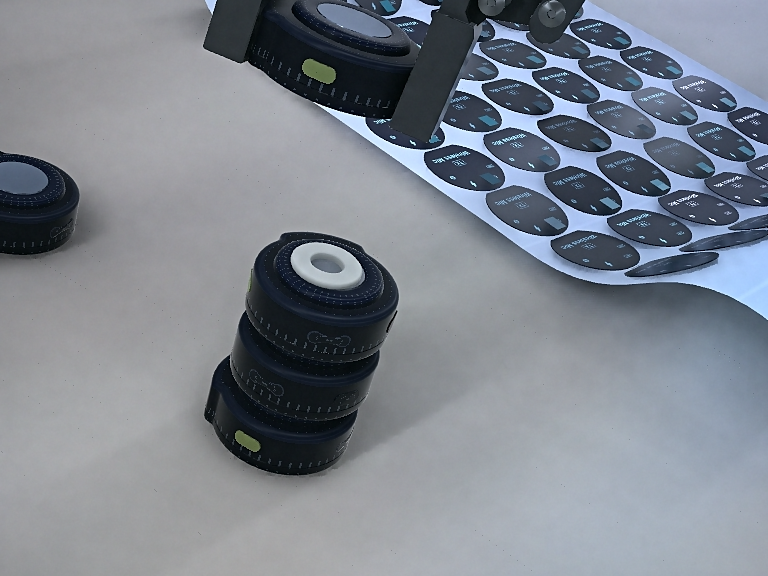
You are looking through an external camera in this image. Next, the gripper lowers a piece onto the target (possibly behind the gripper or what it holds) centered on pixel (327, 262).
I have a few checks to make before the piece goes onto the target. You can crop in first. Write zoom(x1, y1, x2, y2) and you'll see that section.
zoom(120, 0, 560, 440)
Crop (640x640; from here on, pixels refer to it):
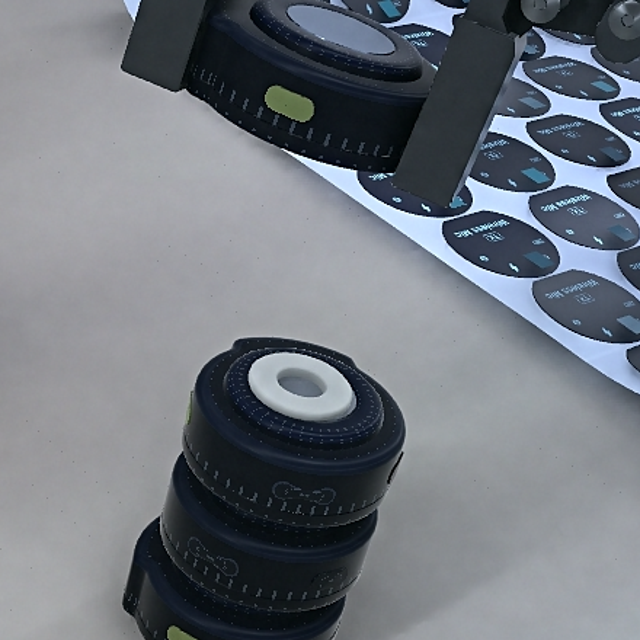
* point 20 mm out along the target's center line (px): (339, 254)
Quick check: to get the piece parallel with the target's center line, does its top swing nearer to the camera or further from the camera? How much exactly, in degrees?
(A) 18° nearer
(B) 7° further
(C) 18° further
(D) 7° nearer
D
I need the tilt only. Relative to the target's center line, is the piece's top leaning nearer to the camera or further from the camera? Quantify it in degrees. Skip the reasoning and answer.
further, 7°
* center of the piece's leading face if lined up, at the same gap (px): (372, 139)
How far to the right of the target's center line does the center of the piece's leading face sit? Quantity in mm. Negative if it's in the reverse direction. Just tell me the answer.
-9.1
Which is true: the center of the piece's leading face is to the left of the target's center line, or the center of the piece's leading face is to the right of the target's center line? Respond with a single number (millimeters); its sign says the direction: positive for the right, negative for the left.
-9.1
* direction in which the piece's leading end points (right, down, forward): [-0.34, 0.84, 0.42]
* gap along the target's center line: 36.6 mm
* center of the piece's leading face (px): (302, 117)
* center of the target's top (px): (301, 381)
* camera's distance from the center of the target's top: 26.2 cm
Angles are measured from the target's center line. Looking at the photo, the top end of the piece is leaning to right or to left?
right
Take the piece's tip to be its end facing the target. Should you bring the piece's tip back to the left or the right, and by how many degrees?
The right, 4°
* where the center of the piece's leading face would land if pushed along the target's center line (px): (236, 360)
